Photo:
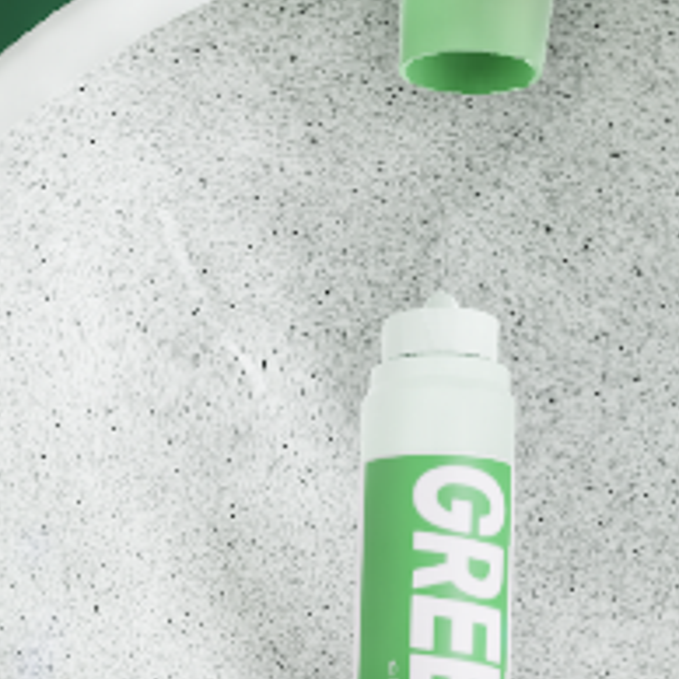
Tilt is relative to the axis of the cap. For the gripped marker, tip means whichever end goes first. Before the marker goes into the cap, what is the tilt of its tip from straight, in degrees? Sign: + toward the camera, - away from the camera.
-7°
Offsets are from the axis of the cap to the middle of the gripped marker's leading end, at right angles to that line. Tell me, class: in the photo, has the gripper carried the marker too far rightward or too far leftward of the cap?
It has carried it too far leftward.
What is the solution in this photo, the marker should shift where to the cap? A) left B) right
B
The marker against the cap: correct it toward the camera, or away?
toward the camera
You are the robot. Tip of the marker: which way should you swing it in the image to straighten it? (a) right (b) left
a
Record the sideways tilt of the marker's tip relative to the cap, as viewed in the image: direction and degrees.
Left, 4°
